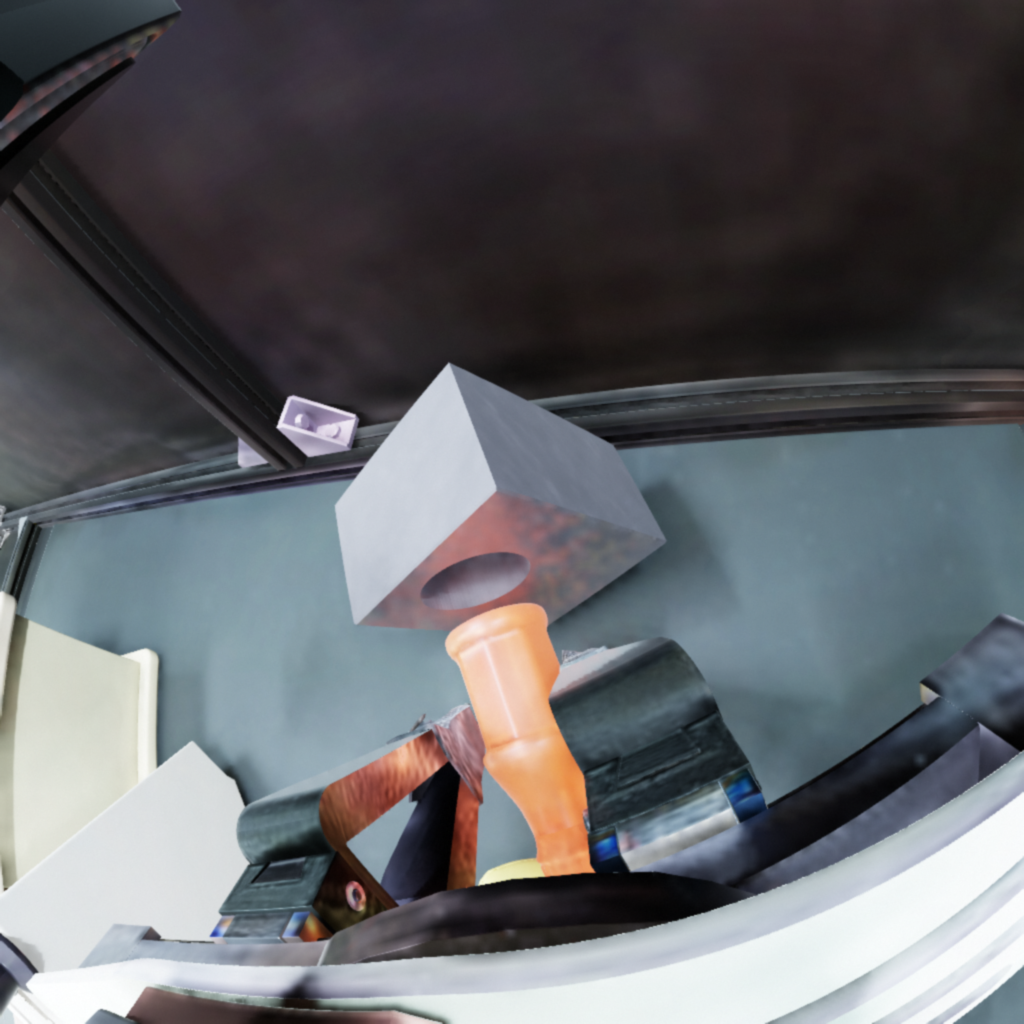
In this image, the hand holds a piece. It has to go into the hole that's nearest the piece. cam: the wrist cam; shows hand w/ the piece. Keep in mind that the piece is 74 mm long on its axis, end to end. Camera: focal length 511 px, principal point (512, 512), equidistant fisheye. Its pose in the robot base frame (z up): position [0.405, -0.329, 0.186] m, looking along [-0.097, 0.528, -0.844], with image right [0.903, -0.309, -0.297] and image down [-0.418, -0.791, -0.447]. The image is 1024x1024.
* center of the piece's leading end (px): (493, 624)
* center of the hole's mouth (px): (475, 583)
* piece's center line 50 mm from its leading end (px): (554, 789)
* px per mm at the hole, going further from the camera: 1.6
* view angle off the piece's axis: 73°
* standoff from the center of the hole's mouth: 9 mm
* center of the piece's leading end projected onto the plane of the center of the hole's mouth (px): (484, 597)

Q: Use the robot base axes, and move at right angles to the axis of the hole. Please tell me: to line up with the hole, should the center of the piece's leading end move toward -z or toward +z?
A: +z

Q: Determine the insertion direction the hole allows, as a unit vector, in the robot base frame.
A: [0.00, 1.00, 0.00]

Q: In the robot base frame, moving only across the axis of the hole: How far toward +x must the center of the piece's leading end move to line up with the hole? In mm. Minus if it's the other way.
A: 1

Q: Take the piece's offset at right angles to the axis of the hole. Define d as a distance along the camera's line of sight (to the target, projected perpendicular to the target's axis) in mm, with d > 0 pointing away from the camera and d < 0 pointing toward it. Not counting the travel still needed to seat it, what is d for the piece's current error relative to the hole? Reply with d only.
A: 11

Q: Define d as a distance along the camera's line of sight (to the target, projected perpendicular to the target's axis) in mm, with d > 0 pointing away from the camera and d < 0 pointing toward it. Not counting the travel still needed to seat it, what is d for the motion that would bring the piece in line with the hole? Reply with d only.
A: -11

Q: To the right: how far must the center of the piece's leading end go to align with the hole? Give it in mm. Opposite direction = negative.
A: -1

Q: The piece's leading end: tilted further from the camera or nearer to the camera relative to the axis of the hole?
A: nearer

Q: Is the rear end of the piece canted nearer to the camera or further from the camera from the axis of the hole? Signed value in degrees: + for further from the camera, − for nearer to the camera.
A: 4

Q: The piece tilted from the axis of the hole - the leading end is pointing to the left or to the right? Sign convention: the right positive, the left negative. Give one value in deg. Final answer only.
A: -1

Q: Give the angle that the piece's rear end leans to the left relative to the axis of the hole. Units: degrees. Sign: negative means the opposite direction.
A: -1

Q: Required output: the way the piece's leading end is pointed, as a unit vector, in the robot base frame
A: [0.00, 1.00, 0.07]
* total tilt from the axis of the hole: 4°
